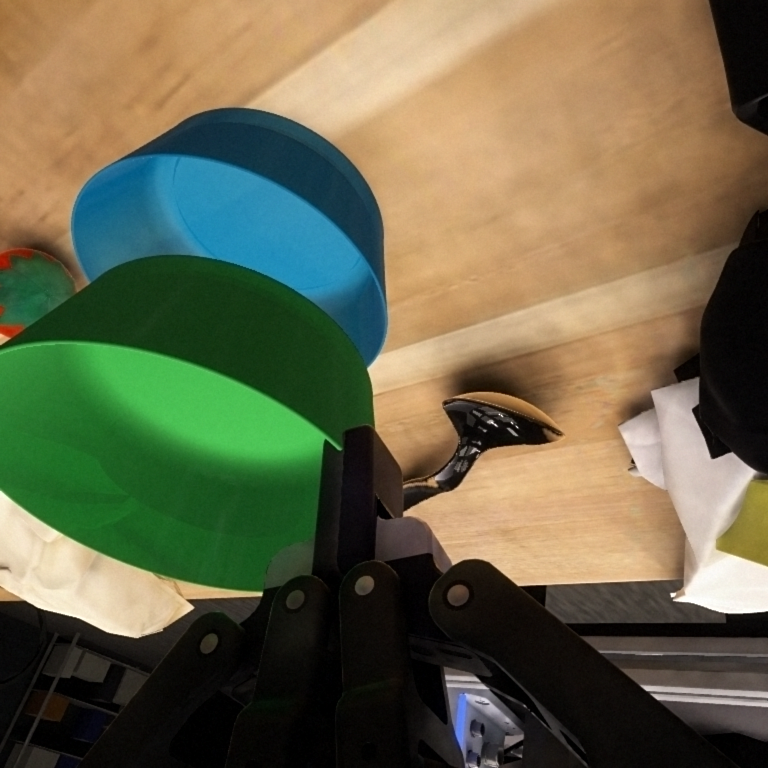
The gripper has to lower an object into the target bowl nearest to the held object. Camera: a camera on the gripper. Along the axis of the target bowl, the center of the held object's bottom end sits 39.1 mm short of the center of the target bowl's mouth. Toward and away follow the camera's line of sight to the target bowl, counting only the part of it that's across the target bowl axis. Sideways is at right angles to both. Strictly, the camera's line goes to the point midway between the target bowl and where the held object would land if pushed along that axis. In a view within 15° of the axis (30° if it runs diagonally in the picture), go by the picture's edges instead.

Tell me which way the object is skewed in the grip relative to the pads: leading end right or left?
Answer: Right
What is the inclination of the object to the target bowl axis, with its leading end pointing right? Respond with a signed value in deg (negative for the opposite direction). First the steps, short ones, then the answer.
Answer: Leading end at (228, 371)
30 mm back along its center line: (195, 445)
If it were straight, that would be at (193, 449)
The difference has a component of 0.2 px right
At about 3.43 px/mm, that's 0.2 / 3.43 = 0.1 mm
Its back end leans asin(0.1 / 30) = 0° that way
=> 0
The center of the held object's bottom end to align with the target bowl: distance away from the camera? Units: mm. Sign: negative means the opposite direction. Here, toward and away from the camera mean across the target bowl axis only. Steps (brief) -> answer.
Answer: Leading end at (228, 371), target bowl at (231, 294)
Gap along the axis ≈ 39.1 mm
Pushed straight in, it lands at (266, 288)
Its miss has a component of 21.8 px toward the camera
Scale that way ≈ 1.71 px/mm
Offset = 21.8 / 1.71 = 12.7 mm
=> +12.7
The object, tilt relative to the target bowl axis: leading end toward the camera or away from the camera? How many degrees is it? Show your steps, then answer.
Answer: If it were straight, the object would be seen about 58° from end-on
It's seen about 52° from end-on
Its back end leans 58 - 52 = 6° toward the camera, so its leading end points away from the camera
=> Away, 6 degrees
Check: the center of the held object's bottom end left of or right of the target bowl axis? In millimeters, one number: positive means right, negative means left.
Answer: +10.5
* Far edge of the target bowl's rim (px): (198, 369)
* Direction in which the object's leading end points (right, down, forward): [0.17, -0.74, 0.65]
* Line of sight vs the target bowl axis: 52 degrees
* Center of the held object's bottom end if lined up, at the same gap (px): (190, 376)
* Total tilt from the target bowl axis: 6 degrees
